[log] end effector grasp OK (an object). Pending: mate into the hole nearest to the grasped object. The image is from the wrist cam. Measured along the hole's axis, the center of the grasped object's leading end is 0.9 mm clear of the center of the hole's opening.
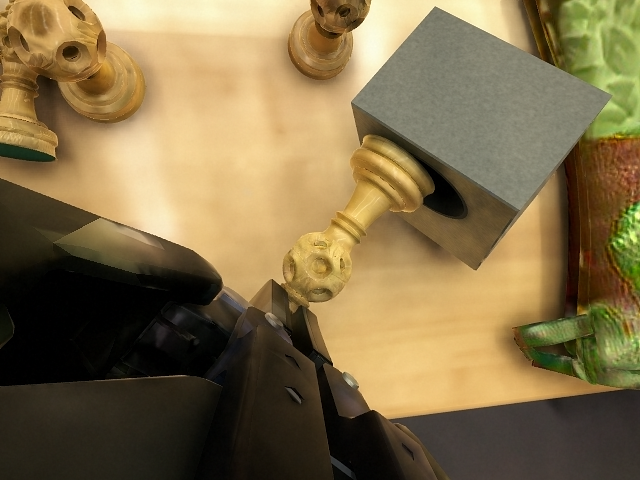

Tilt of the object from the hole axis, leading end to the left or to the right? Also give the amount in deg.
1° left
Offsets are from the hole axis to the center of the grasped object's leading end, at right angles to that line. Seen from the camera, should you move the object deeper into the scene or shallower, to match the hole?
Deeper
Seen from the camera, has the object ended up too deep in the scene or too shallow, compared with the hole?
Too shallow
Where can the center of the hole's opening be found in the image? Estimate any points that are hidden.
[421, 184]
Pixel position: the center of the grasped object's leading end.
[397, 165]
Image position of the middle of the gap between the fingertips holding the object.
[270, 324]
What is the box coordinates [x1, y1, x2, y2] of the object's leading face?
[363, 134, 434, 194]
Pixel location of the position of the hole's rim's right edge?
[460, 215]
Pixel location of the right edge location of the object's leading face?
[432, 192]
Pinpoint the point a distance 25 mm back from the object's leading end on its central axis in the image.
[350, 224]
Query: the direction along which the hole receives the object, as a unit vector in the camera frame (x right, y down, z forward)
[0.65, -0.76, 0.08]
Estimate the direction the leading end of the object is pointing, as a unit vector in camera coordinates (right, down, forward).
[0.63, -0.77, 0.10]
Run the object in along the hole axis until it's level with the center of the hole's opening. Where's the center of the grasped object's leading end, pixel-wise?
[399, 163]
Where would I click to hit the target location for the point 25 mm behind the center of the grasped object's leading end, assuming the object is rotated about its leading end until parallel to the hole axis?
[348, 222]
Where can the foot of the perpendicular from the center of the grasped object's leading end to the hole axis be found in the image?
[420, 186]
